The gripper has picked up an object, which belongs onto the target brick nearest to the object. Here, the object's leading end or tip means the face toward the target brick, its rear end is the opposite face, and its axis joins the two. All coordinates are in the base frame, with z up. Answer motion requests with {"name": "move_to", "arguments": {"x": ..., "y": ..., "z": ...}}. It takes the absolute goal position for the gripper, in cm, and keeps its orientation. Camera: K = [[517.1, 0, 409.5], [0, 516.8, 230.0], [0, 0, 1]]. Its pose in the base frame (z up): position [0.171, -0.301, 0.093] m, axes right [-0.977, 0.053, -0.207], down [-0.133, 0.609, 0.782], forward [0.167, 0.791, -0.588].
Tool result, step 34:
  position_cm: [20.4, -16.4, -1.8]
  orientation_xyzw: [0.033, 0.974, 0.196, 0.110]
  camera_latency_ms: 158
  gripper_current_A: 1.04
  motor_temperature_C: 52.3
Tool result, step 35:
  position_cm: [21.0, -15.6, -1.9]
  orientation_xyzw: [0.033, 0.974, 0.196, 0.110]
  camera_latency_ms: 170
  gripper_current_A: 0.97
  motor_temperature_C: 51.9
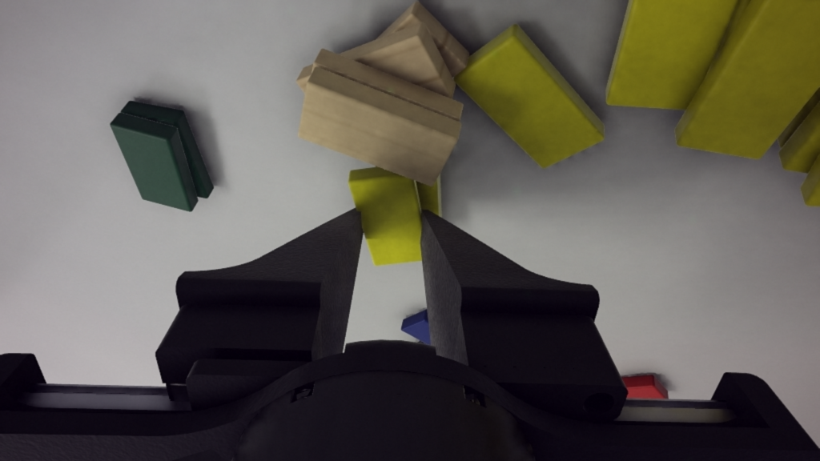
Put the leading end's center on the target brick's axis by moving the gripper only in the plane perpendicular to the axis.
{"name": "move_to", "arguments": {"x": 20.5, "y": -15.5, "z": -1.9}}

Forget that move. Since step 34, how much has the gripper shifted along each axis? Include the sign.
[0.6, 0.8, -0.1]
